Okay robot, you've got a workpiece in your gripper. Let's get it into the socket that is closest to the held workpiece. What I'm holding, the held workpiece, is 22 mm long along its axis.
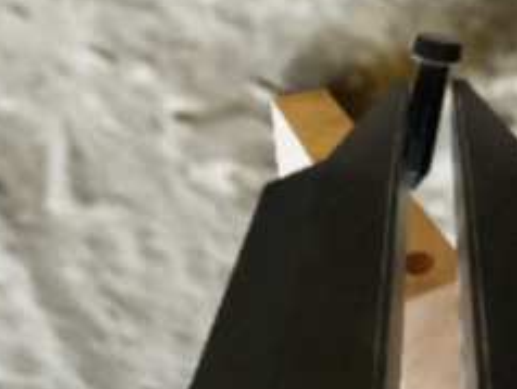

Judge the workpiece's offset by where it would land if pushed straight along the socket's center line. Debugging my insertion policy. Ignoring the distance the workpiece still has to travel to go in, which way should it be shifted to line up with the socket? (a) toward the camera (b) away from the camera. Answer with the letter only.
b
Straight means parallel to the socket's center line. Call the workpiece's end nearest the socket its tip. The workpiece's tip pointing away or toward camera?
toward
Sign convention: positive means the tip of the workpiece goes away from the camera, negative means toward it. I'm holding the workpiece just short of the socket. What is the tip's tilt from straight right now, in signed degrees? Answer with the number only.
-12
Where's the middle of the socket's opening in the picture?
(417, 263)
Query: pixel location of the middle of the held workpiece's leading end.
(410, 189)
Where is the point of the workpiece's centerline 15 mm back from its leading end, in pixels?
(429, 86)
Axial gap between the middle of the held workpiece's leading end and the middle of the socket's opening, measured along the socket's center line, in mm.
16.8 mm
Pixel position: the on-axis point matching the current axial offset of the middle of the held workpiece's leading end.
(415, 170)
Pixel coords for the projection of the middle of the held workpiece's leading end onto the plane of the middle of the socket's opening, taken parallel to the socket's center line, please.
(413, 285)
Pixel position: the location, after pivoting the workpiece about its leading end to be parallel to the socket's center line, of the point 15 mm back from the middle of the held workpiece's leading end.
(408, 93)
